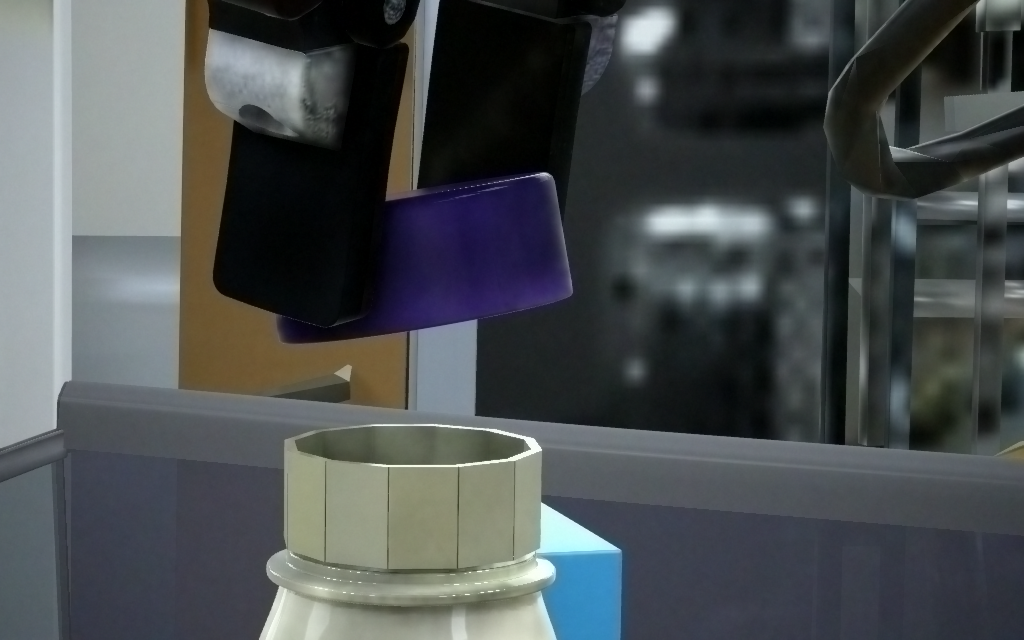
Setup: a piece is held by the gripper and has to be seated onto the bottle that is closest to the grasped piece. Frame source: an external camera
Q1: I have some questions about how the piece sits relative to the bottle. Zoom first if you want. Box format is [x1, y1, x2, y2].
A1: [110, 0, 660, 550]
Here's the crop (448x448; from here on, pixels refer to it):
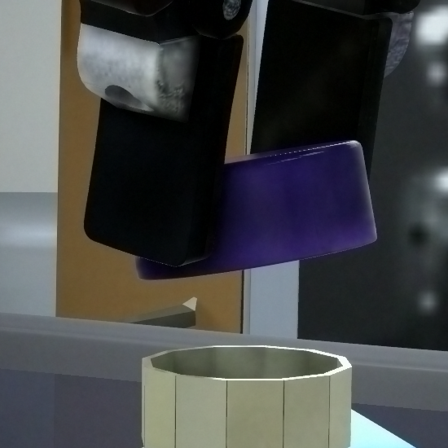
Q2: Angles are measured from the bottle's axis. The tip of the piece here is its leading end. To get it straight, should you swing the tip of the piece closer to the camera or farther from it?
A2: farther
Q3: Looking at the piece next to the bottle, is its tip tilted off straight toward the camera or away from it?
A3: Its tip is tilted off toward the camera.
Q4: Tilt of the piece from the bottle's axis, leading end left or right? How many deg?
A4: right, 11°
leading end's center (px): (258, 260)
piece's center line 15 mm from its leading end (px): (243, 173)
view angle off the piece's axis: 87°
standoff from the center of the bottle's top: 17.7 mm
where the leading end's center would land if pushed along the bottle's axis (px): (256, 362)
